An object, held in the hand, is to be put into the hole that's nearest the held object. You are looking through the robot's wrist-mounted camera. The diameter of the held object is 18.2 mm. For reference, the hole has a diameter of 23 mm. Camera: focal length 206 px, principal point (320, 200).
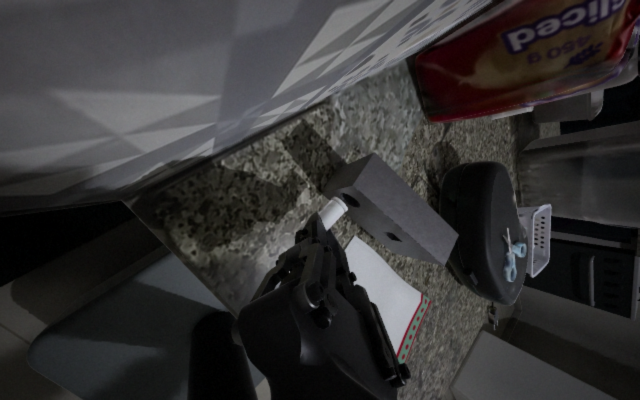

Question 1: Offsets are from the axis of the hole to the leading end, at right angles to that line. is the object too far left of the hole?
yes
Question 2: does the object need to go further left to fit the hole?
no
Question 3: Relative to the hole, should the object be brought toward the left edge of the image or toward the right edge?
It should be brought toward the right edge.
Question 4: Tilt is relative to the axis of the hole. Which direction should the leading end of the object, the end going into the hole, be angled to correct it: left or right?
left
